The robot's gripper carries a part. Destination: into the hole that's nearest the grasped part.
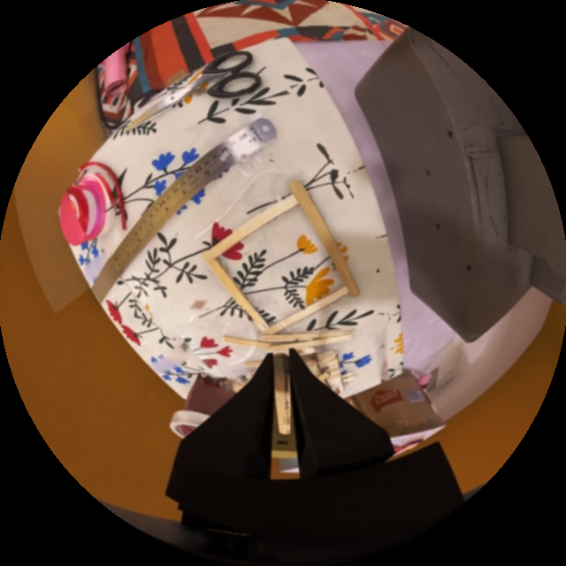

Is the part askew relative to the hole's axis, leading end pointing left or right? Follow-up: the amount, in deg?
right, 7.4 deg
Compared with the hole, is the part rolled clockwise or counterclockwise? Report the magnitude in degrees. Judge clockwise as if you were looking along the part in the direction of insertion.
Hard to tell from this view: somewhere between 28.0 deg clockwise and 1.0 deg counterclockwise. I'd look again from closer, or from another side.
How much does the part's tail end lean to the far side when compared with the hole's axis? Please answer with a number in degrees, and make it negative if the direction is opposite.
-4.7
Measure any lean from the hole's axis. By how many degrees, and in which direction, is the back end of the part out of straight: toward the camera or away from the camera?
4.7°, toward the camera
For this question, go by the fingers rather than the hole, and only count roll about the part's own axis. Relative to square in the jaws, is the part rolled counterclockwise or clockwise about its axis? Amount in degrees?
Unclear from this view: somewhere between 16.0 deg clockwise and 13.0 deg counterclockwise. A closer look or another angle would help.
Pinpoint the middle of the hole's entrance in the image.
(282, 442)
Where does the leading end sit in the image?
(284, 433)
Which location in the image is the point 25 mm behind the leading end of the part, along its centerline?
(284, 424)
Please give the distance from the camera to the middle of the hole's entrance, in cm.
24.2 cm
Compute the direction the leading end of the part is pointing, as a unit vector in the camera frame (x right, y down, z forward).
[0.02, 0.90, 0.43]
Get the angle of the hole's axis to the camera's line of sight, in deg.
21.0 deg
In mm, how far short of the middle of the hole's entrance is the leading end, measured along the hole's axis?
Hard to tell from this far: probably 12 to 38 mm. A closer look would help.
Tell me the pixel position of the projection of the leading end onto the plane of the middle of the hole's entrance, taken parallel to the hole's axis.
(281, 442)
